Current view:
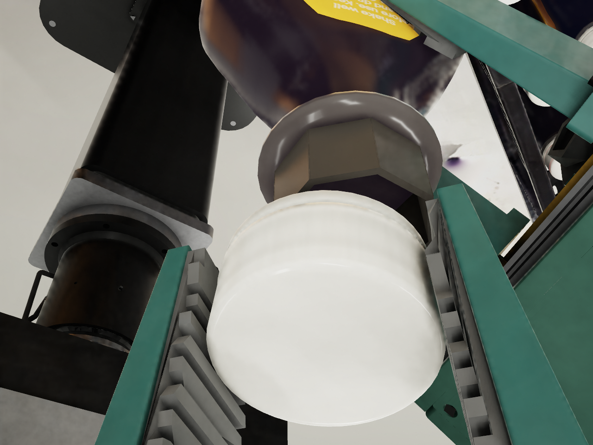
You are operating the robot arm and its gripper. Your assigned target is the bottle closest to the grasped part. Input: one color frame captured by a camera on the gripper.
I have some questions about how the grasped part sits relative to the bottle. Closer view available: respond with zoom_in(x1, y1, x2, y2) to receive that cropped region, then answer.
zoom_in(90, 85, 450, 445)
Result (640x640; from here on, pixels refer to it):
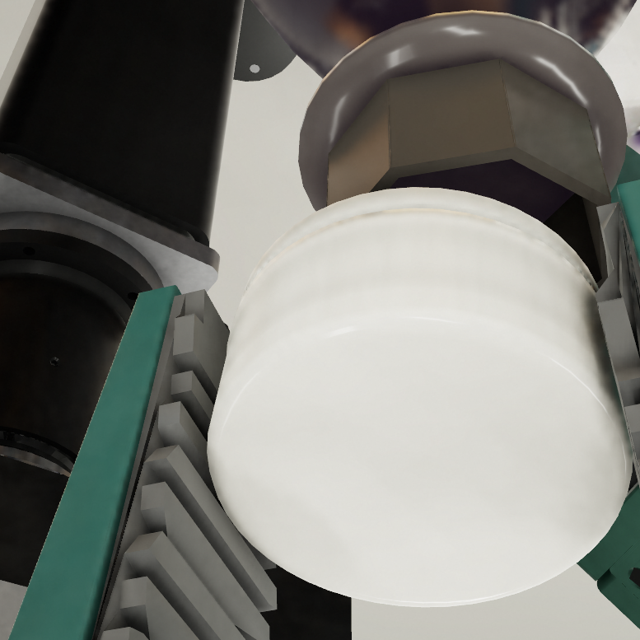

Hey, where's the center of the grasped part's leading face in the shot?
[420, 340]

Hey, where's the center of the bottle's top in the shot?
[472, 264]

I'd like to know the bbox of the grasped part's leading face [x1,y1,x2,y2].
[238, 184, 606, 466]

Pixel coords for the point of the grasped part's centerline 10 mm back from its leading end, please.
[418, 410]

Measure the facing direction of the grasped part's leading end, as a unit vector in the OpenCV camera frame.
[0.06, -0.57, 0.82]

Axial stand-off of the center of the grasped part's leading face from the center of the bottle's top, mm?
8.9 mm

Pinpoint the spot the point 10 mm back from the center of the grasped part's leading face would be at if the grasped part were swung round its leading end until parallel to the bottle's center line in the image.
[426, 423]

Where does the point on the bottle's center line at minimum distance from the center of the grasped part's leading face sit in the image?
[480, 328]

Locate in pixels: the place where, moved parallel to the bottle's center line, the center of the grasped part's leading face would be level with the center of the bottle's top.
[415, 276]

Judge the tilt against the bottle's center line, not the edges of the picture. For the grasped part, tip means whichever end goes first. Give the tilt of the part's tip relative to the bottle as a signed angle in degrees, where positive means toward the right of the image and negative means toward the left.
+3°

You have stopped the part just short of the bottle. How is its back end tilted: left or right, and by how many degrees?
Left, 3°

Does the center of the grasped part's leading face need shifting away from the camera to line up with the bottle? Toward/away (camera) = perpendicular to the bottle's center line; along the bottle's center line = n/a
No

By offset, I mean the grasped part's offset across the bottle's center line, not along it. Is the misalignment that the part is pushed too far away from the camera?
Yes

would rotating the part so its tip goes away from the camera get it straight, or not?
no

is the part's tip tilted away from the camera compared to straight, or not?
yes
